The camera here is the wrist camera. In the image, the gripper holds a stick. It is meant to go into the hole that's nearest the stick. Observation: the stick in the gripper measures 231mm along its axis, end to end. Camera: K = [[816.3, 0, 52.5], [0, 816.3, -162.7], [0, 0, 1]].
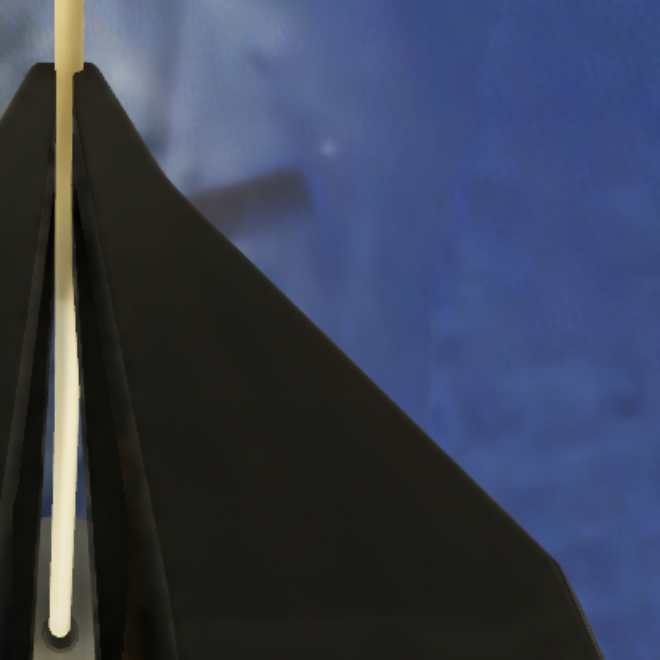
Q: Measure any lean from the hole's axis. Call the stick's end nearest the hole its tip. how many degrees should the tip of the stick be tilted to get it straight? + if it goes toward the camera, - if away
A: +4.2°
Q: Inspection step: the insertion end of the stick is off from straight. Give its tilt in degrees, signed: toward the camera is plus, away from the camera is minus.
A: -4.2°
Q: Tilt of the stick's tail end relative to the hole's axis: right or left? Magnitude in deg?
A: 0.2 degrees right
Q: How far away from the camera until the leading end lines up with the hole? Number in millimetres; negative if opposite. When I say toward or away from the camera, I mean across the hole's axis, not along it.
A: 0.3
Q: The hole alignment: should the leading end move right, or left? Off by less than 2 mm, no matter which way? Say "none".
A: none
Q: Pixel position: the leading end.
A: (59, 624)
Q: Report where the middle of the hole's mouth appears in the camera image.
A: (60, 632)
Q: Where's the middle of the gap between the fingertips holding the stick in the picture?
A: (63, 97)
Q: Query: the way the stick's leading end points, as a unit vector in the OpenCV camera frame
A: [0.00, 0.94, 0.34]
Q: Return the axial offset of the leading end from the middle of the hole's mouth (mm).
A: 2.6
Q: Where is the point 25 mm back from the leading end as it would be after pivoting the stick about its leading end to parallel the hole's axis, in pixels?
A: (60, 520)
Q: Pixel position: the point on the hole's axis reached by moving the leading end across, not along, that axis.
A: (60, 622)
